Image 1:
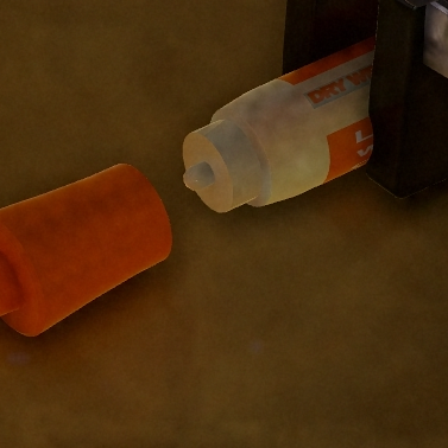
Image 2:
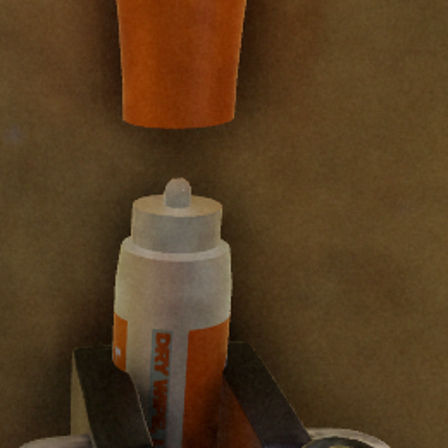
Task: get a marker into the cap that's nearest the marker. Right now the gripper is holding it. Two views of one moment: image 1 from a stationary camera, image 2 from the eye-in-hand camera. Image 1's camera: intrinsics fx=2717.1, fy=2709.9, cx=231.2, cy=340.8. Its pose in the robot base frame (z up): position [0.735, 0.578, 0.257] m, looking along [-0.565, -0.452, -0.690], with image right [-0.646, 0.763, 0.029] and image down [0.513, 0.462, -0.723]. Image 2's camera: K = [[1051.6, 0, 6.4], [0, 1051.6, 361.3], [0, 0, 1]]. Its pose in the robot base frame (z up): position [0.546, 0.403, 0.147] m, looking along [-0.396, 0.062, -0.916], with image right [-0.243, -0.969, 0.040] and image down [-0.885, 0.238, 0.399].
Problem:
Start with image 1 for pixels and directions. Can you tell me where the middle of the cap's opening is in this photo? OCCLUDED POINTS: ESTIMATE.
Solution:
(139, 212)
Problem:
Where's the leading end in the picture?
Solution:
(185, 182)
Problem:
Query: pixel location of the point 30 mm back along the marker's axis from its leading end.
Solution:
(348, 109)
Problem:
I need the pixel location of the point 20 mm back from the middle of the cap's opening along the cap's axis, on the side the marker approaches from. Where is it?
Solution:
(248, 160)
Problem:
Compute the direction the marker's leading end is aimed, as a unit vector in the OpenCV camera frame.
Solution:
[-0.81, 0.39, -0.44]
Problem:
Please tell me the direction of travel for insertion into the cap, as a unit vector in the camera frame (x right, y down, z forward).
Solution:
[-0.79, 0.41, -0.46]
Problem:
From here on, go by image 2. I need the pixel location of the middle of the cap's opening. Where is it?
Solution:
(178, 117)
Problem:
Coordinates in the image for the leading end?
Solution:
(178, 178)
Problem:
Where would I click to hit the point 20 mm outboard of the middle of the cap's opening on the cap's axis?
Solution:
(175, 253)
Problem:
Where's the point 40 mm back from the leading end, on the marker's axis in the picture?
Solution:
(164, 429)
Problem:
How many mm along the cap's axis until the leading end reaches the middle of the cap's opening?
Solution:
8 mm
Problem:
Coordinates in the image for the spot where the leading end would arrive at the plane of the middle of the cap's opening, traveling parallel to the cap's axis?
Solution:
(180, 119)
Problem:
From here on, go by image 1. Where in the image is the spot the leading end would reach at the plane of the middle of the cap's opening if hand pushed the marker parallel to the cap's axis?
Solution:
(140, 204)
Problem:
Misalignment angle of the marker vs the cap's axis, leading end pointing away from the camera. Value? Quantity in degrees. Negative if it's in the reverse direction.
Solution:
+1.6
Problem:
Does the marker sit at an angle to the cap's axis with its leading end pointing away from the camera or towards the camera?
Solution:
Away
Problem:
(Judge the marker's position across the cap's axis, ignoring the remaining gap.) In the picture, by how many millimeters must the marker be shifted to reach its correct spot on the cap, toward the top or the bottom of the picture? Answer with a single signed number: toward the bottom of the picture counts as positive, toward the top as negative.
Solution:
+1 mm
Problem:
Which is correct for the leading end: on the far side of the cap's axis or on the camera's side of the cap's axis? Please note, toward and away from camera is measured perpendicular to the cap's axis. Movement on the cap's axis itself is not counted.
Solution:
Camera's side
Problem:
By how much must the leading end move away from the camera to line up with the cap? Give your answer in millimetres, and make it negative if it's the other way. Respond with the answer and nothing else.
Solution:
+1
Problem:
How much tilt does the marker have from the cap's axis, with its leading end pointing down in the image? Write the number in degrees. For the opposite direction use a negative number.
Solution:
-1.1
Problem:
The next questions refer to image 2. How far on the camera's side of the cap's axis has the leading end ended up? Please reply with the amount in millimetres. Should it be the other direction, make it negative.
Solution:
+2
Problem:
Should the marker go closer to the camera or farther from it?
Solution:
Farther
